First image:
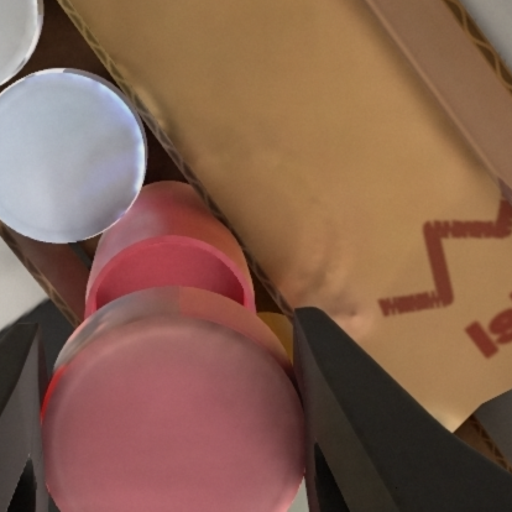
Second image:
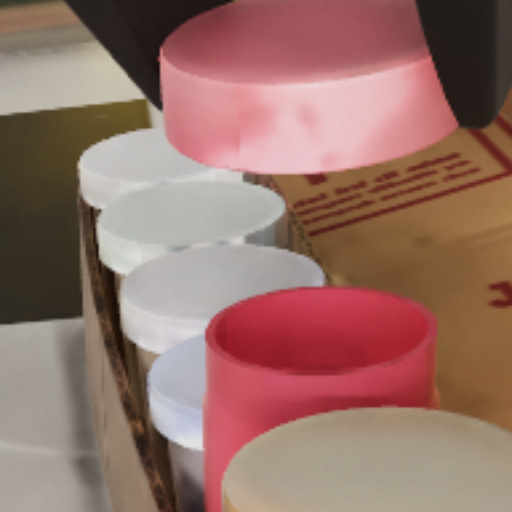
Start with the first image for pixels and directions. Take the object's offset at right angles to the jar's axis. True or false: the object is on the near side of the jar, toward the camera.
False

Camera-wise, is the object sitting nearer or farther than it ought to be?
farther

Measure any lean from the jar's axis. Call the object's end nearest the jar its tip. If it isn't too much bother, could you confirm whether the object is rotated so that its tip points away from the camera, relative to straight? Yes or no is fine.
No

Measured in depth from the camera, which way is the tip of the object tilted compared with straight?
Toward the camera
